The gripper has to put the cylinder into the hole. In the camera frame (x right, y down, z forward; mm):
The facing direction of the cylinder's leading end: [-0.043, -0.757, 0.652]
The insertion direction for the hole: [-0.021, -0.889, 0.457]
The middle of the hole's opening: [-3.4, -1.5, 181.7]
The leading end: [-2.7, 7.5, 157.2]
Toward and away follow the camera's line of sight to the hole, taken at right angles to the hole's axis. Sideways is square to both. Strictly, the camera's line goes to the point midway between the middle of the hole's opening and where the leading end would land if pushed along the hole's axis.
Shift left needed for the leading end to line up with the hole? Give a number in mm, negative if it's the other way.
0.2

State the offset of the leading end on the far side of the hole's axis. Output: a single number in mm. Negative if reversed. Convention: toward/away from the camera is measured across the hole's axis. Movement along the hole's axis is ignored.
-17.6

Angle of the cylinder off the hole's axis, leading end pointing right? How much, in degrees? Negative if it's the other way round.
-1

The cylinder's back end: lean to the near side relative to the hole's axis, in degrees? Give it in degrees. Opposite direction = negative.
14
